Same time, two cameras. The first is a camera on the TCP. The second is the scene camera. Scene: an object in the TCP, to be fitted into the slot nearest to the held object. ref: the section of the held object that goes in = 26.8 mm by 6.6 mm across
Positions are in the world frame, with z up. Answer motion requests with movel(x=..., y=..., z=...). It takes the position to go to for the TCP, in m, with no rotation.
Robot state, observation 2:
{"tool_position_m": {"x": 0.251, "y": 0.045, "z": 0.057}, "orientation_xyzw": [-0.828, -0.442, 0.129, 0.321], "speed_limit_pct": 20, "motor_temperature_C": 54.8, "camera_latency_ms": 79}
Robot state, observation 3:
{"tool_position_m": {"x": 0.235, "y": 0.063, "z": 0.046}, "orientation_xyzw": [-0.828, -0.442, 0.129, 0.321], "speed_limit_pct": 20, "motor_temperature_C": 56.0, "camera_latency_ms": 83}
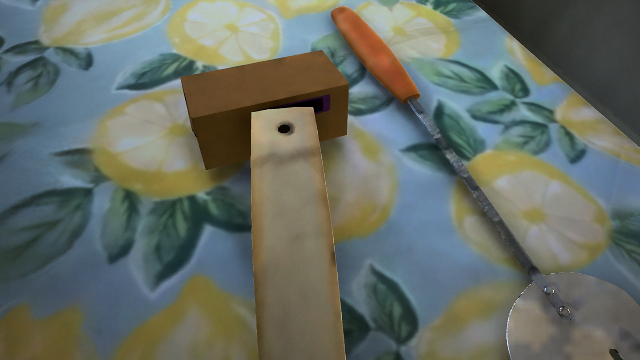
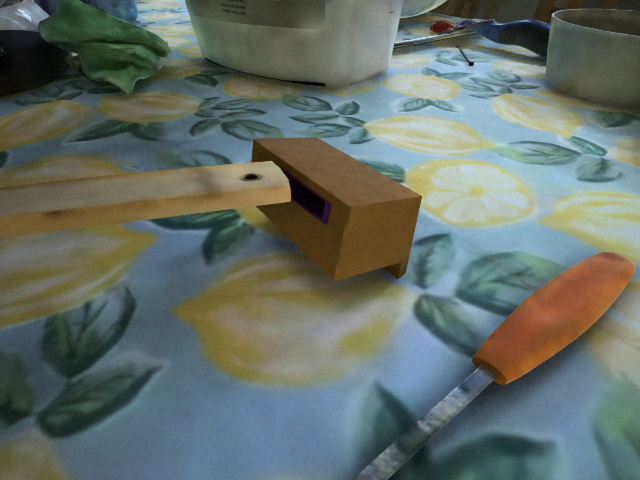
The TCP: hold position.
movel(x=0.235, y=0.063, z=0.046)
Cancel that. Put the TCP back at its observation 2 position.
movel(x=0.251, y=0.045, z=0.057)
